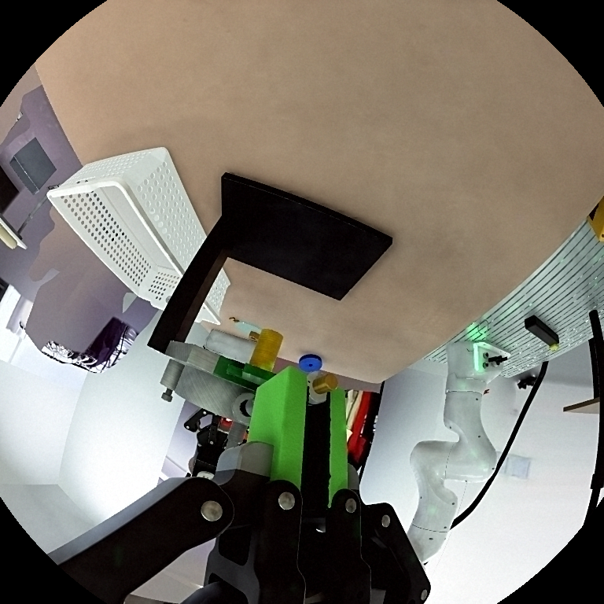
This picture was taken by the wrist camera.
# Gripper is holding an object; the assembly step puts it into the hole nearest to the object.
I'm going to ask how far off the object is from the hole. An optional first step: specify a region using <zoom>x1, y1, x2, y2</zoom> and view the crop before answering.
<zoom>190, 360, 290, 460</zoom>
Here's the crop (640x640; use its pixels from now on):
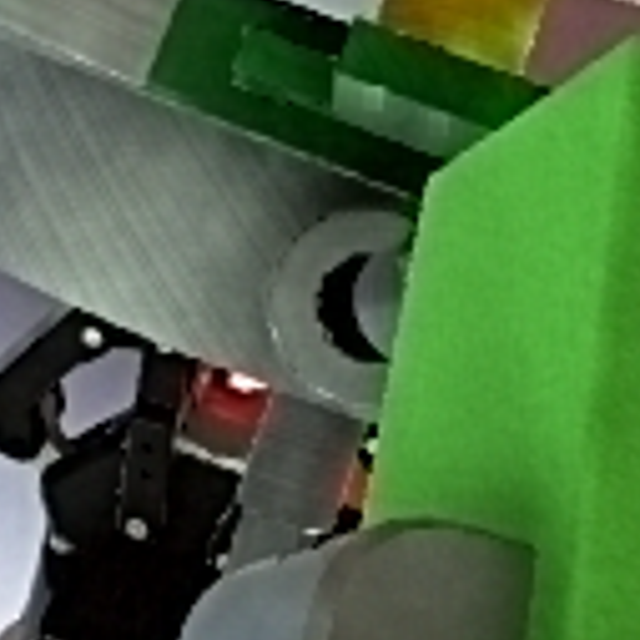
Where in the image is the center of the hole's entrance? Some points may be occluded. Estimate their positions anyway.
[371, 307]
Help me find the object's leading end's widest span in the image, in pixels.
122
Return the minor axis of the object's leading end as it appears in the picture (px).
107
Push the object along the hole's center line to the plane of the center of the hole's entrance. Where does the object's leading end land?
[393, 303]
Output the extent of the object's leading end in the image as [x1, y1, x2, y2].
[351, 246, 462, 365]
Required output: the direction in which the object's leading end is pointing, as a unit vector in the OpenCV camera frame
[-0.60, 0.47, 0.64]
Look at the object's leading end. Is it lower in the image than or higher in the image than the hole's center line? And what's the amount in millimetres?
0.5 mm higher
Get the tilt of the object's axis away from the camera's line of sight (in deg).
28
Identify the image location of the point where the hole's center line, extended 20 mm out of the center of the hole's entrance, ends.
[378, 309]
